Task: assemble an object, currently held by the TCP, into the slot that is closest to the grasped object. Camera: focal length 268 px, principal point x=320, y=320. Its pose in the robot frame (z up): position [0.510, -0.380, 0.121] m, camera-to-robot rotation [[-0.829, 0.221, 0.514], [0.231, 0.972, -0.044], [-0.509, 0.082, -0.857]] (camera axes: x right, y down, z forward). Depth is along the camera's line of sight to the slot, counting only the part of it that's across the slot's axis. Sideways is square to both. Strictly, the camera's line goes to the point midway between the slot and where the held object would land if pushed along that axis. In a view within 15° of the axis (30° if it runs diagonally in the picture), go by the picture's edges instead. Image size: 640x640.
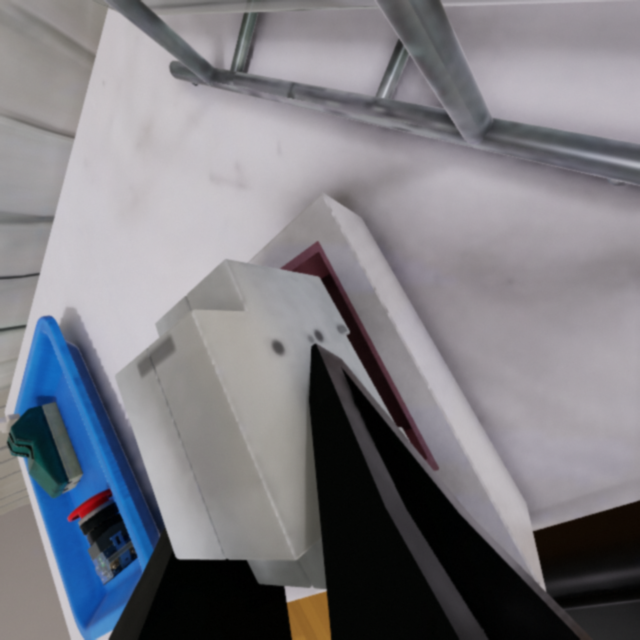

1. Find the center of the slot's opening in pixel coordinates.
x=325, y=366

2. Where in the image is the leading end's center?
x=329, y=384

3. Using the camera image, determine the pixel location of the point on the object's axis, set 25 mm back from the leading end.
x=283, y=414

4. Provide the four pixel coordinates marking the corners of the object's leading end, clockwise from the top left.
x=255, y=318, x=315, y=270, x=429, y=472, x=341, y=493

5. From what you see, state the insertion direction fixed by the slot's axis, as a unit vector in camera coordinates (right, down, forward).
[0.51, -0.08, 0.86]

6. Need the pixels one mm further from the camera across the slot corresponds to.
2.3

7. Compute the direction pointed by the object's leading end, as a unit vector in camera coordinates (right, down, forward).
[0.50, -0.10, 0.86]

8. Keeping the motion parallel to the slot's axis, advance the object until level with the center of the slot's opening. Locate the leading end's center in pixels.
x=338, y=378

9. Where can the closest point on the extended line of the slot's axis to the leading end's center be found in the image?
x=315, y=370

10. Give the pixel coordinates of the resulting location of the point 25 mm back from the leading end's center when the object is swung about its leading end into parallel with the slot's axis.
x=282, y=412

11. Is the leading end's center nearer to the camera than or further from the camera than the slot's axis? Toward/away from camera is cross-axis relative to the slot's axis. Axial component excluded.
nearer

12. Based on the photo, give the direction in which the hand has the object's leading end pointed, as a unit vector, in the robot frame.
[0.01, -0.02, -1.00]

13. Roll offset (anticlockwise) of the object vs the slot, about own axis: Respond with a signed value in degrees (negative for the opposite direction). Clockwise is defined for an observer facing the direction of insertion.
1

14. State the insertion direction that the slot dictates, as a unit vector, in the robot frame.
[0.00, 0.00, -1.00]

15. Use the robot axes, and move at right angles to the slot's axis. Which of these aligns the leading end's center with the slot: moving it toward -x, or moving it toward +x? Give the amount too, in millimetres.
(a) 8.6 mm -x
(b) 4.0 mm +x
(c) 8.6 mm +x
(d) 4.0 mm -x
b

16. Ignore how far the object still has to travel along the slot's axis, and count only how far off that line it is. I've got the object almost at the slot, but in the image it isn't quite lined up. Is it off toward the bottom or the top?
bottom

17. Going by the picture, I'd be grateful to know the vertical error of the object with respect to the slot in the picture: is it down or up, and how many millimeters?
Down, 6.1 mm

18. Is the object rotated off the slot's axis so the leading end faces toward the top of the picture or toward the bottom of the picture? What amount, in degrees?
1 degree up
